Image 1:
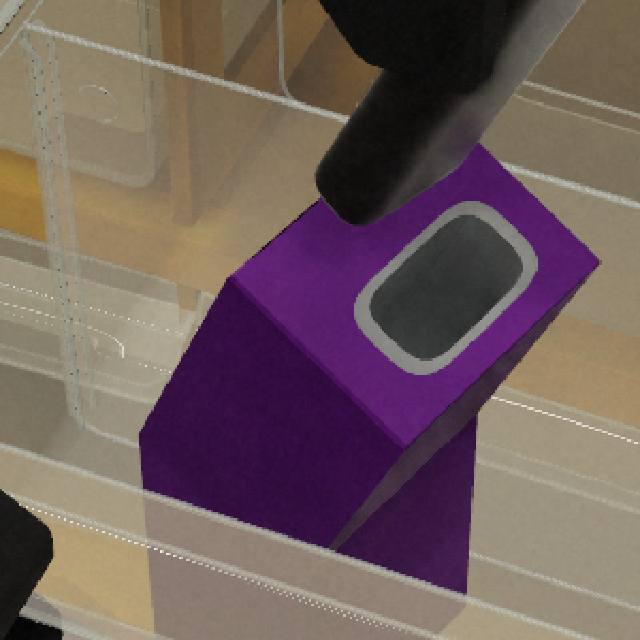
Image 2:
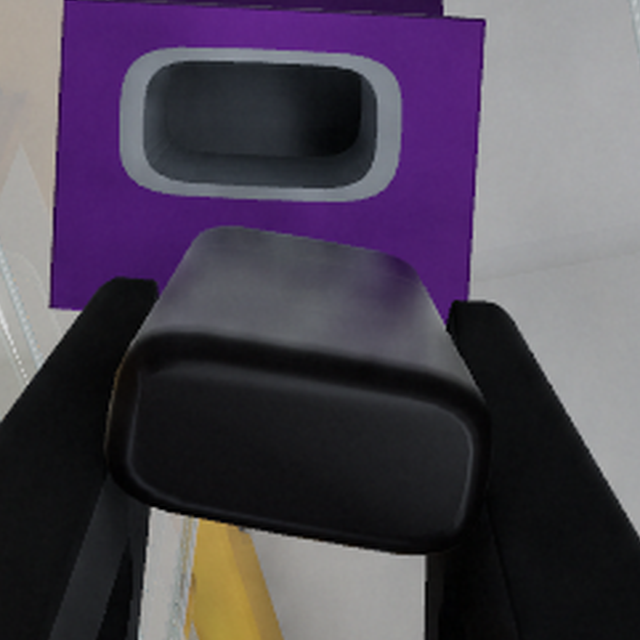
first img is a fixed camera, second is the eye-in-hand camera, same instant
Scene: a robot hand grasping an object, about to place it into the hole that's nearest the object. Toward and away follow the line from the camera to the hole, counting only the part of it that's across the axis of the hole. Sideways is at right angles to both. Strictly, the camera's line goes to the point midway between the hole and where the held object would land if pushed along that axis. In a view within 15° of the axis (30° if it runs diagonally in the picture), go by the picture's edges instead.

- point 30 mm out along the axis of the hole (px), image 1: [541, 156]
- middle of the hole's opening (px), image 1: [447, 286]
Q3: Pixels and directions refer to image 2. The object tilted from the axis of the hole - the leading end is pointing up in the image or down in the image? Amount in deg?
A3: 2° down
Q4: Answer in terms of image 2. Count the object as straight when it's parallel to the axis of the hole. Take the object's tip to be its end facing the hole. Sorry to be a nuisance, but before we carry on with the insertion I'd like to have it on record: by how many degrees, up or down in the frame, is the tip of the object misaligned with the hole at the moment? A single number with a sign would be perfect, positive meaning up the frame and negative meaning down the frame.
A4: -2°
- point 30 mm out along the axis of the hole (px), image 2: [253, 152]
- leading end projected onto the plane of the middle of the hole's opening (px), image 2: [299, 267]
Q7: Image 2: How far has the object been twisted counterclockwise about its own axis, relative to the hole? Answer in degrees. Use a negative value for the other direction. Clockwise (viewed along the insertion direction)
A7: -7
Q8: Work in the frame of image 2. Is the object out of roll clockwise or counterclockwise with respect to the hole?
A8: clockwise
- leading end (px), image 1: [386, 169]
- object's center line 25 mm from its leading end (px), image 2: [299, 341]
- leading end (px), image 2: [300, 293]
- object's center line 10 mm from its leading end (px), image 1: [418, 124]
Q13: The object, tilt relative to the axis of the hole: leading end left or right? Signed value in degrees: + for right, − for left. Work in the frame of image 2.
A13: +1
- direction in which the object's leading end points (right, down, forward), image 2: [0.06, -0.04, 1.00]
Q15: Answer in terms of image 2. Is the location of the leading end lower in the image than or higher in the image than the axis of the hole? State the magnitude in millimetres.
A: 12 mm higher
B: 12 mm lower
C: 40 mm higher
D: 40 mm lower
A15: B
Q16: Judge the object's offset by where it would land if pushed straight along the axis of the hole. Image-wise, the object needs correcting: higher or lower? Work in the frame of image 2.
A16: Higher
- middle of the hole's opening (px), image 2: [259, 124]
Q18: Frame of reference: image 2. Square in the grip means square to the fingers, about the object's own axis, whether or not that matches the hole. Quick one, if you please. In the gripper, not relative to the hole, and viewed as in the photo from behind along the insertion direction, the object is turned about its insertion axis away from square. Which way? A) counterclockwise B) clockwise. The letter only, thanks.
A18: B
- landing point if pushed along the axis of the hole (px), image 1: [347, 231]
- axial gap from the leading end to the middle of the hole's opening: 14 mm
